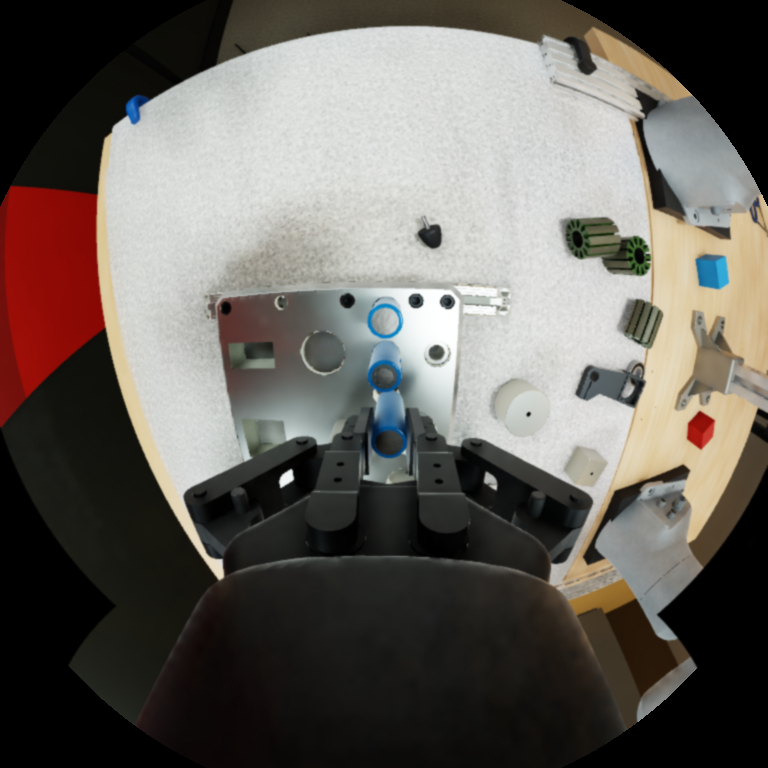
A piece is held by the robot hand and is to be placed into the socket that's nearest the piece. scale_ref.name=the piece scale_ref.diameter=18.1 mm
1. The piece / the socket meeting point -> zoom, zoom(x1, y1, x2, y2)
zoom(320, 370, 420, 470)
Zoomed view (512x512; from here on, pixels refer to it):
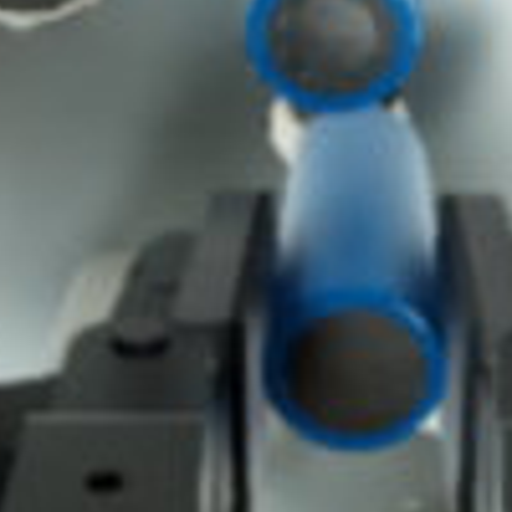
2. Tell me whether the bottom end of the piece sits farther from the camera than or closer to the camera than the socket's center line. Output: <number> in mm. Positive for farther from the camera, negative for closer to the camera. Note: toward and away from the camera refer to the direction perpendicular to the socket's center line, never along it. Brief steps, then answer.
Leading end at (358, 163), socket at (337, 125)
Gap along the axis ≈ 6.8 mm
Pushed straight in, it lands at (358, 144)
Its miss has a component of 18.2 px farther from the camera
Scale that way ≈ 6.58 px/mm
Offset = 18.2 / 6.58 = 2.8 mm
=> 2.8
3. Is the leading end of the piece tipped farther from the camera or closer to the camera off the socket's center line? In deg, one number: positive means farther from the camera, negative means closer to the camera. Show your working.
If it were straight, the piece would be seen about 24° from end-on
It's seen about 19° from end-on
Its back end leans 24 - 19 = 5° closer to the camera, so its leading end points farther from the camera
=> 5
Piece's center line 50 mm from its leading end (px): (354, 316)
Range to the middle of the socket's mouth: 20.9 cm
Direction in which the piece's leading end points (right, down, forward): [0.03, -0.26, 0.96]
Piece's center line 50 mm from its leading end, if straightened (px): (359, 352)
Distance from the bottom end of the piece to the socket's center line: 4.0 mm
